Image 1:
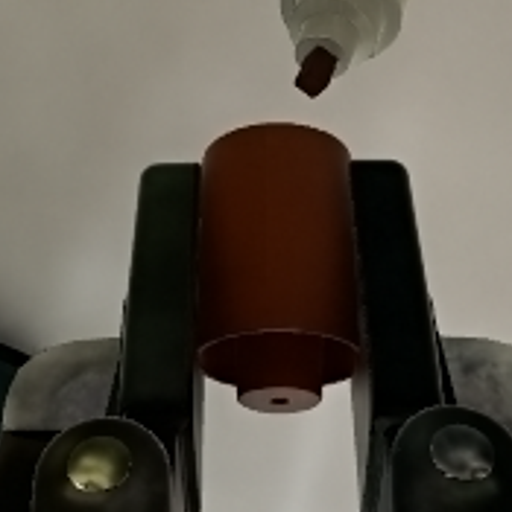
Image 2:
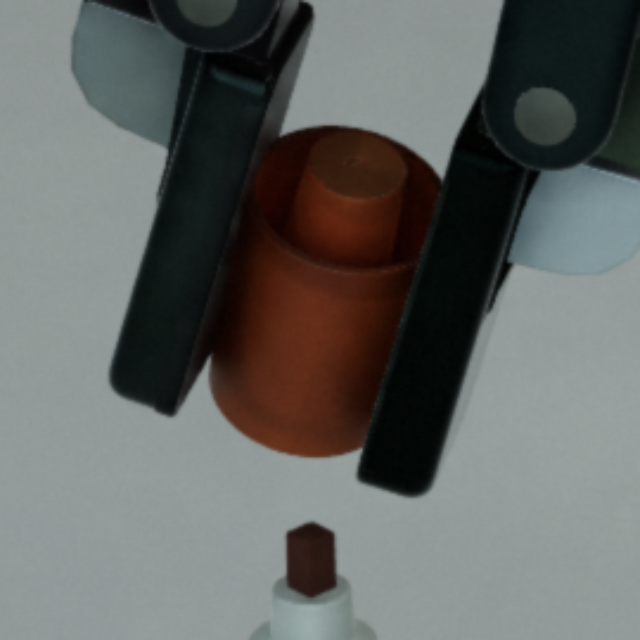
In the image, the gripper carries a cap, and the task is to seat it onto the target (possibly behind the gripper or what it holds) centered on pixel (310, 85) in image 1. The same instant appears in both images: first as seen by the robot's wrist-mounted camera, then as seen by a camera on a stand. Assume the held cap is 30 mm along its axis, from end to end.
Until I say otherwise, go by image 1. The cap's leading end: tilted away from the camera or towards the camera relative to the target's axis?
towards
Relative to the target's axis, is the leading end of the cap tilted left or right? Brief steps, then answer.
Leading end at (276, 160)
30 mm back along its center line: (279, 399)
If it were straight, that would be at (200, 350)
The difference has a component of 94.2 px right
At about 9.51 px/mm, that's 94.2 / 9.51 = 9.9 mm
Its tail end leans asin(9.9 / 30) = 19° that way, so its leading end points left
Answer: left
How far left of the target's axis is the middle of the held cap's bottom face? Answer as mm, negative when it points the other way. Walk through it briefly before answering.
Leading end at (276, 160), target at (310, 85)
Gap along the axis ≈ 15.1 mm
Pushed straight on, it lands at (307, 85)
Its miss has a component of 3.2 px left
Scale that way ≈ 7.61 px/mm
Offset = 3.2 / 7.61 = 0.4 mm
Answer: 0.4
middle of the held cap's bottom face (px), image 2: (301, 389)
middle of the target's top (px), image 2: (310, 531)
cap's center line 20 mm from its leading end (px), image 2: (338, 242)
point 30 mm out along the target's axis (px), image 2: (302, 247)
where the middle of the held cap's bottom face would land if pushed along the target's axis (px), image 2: (305, 530)
